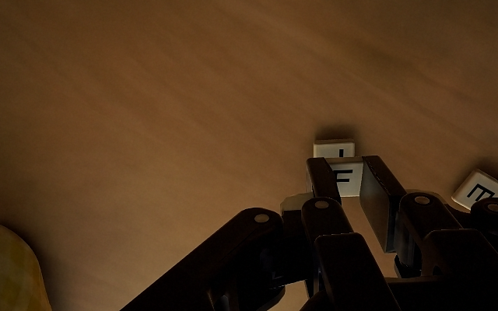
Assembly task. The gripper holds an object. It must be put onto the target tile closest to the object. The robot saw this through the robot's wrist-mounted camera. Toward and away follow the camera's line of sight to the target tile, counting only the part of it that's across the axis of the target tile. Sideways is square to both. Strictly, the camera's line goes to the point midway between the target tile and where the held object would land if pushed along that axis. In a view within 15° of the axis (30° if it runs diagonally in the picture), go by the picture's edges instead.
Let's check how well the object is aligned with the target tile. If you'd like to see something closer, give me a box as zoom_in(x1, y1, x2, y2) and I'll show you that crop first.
zoom_in(240, 70, 380, 210)
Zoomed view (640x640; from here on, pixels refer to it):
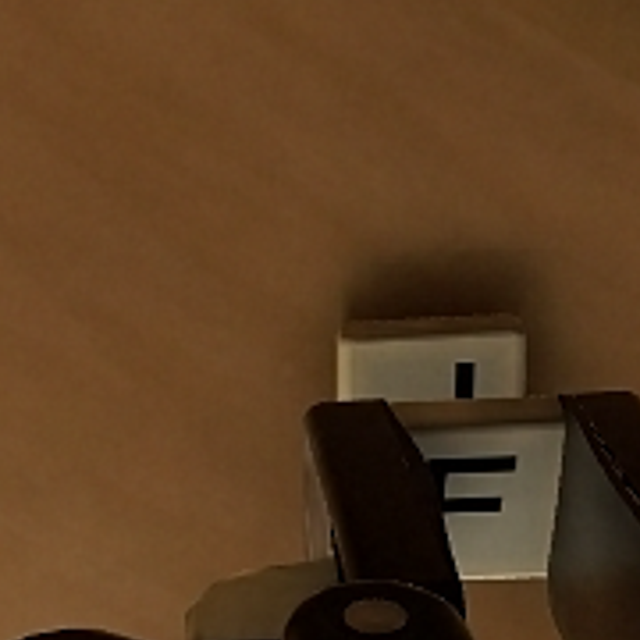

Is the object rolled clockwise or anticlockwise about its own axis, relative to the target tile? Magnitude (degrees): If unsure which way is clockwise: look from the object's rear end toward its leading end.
Clockwise, 1.0 deg

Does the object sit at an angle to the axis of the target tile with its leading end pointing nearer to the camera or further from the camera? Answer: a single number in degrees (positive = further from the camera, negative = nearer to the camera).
-14.3

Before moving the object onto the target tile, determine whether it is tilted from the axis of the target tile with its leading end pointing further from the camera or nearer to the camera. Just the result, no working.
Nearer

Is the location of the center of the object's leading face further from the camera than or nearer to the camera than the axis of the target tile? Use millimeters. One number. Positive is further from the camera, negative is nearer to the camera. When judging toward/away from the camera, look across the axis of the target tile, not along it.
-5

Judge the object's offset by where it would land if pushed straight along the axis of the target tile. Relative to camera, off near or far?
Near

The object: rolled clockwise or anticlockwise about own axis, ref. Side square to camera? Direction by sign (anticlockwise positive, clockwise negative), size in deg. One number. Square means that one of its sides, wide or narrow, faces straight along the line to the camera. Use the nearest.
-16.9

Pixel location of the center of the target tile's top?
(433, 415)

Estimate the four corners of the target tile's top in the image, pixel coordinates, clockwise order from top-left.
(340, 333), (530, 323), (523, 494), (340, 503)

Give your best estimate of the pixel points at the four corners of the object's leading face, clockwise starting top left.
(360, 397), (578, 388), (552, 550), (348, 558)

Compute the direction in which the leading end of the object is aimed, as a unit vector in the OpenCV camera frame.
[-0.01, -0.61, 0.80]

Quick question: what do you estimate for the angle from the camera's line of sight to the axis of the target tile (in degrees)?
25.0 deg

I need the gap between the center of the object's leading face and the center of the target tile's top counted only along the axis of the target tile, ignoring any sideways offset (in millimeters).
24 mm

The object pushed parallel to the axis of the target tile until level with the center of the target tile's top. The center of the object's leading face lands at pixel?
(414, 377)
